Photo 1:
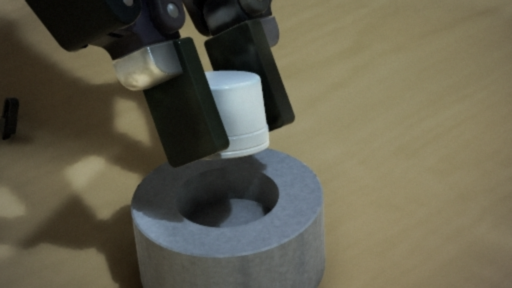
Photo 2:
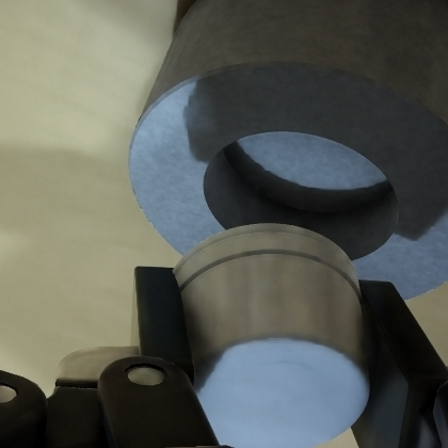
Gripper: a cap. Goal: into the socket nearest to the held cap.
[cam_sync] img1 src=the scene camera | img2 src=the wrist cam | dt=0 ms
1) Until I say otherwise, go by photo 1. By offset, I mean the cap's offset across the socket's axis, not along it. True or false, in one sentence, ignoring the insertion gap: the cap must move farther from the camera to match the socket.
True, it must move farther from the camera.
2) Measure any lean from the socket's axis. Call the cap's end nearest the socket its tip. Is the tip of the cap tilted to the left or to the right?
The tip is tilted to the left.
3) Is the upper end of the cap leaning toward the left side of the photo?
No
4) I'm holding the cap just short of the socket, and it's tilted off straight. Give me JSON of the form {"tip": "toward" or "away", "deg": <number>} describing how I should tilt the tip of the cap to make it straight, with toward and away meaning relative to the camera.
{"tip": "away", "deg": 19}
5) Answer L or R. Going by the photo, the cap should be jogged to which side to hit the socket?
R
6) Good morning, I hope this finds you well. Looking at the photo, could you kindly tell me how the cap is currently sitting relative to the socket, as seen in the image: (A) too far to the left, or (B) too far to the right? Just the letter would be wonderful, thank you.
A
